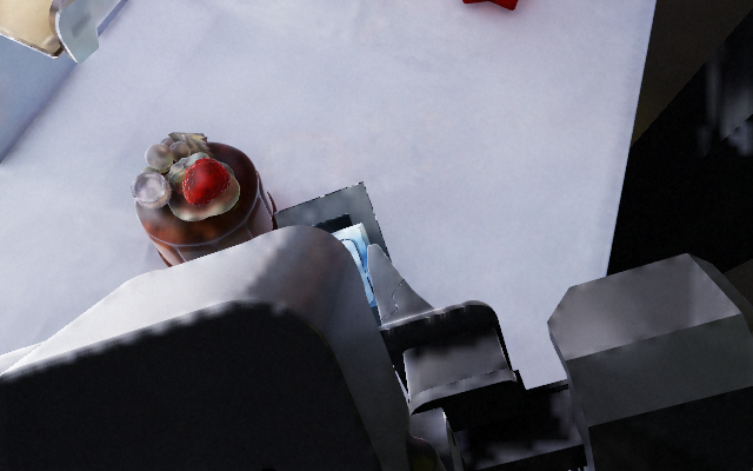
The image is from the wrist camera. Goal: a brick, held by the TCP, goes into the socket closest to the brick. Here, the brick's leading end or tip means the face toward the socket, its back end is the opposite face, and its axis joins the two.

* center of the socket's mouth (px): (341, 258)
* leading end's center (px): (357, 265)
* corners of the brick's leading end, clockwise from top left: (325, 235), (362, 222), (389, 295), (352, 306)
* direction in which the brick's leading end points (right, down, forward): [0.11, -0.18, 0.98]
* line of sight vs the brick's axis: 16.2°
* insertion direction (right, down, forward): [0.00, -0.02, 1.00]
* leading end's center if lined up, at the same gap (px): (340, 259)
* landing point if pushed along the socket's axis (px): (357, 264)

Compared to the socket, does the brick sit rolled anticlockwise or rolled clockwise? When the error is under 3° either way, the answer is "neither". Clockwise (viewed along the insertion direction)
neither

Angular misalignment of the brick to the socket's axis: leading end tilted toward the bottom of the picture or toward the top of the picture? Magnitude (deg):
Unclear from this view: somewhere between 21.0° up and 16.0° down. A closer look or another angle would help.

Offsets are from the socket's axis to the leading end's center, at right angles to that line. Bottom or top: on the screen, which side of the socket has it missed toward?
bottom

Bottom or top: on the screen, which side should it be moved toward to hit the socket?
top

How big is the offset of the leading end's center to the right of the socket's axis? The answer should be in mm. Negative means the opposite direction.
+7.0

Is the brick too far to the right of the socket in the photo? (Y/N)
Y

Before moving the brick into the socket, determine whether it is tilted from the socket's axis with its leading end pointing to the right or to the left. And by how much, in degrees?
Hard to tell from this view: probably between 10.0° left and 27.0° right. A closer look or another angle would help.
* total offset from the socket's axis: 7.4 mm
